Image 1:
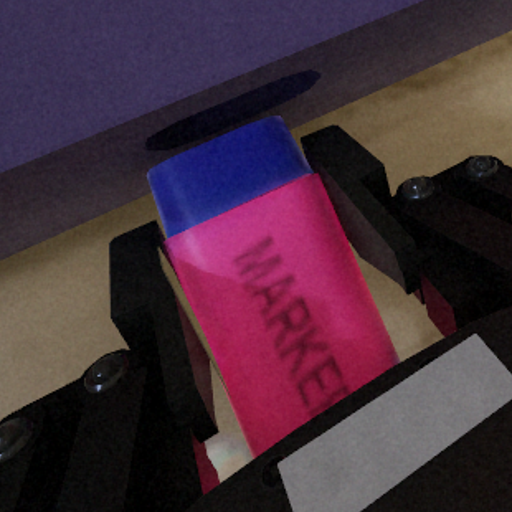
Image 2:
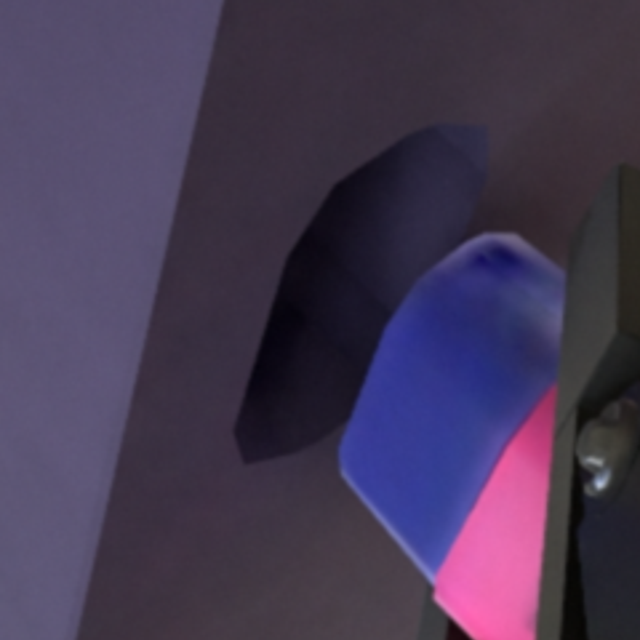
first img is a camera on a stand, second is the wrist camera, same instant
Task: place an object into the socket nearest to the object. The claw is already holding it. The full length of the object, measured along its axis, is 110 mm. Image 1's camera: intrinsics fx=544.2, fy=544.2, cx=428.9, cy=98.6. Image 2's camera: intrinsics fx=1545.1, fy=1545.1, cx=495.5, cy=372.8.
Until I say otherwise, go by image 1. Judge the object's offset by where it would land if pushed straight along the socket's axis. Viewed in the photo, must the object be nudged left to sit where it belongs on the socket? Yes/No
No

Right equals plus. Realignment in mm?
5.2 mm

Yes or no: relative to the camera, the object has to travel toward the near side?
Yes

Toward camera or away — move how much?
5.9 mm toward the camera.
